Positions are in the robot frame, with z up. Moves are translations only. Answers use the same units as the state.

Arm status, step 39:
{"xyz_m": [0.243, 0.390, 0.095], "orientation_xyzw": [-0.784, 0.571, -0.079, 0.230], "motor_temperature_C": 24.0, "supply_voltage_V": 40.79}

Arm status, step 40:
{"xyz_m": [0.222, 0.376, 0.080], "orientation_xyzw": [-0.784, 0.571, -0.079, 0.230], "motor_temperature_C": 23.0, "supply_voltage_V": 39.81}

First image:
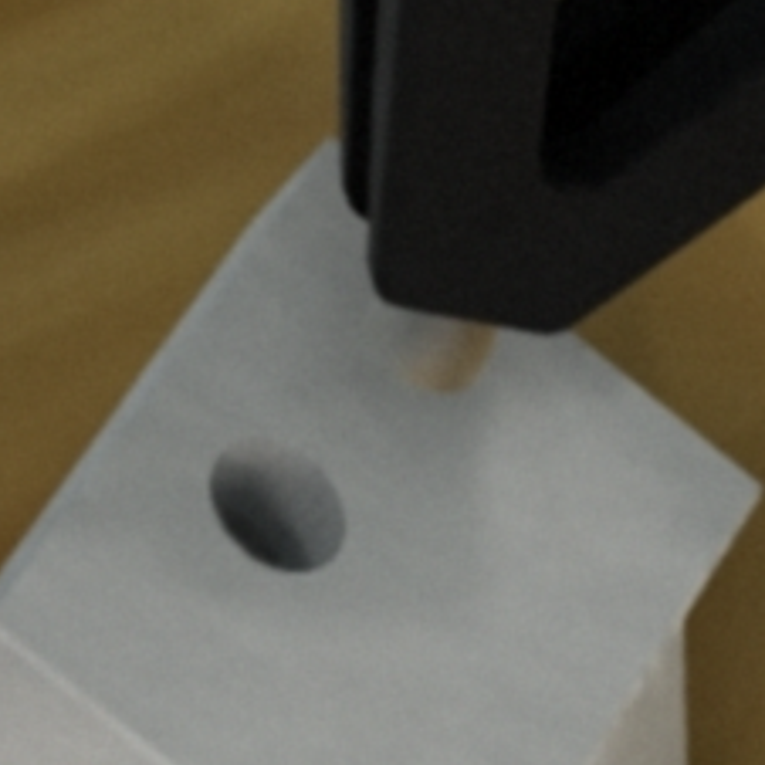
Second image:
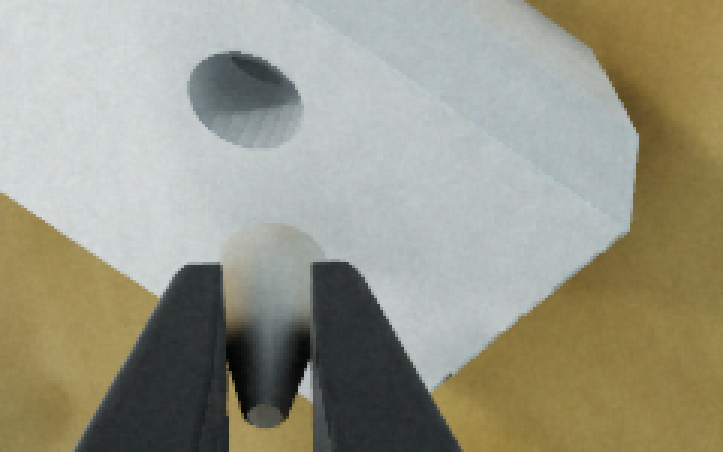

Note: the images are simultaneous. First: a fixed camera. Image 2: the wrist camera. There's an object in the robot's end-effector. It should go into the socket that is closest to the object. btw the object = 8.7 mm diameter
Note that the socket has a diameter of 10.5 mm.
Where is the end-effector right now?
[0.222, 0.376, 0.080]
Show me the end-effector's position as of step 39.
[0.243, 0.390, 0.095]
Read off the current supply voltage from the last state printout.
39.81 V
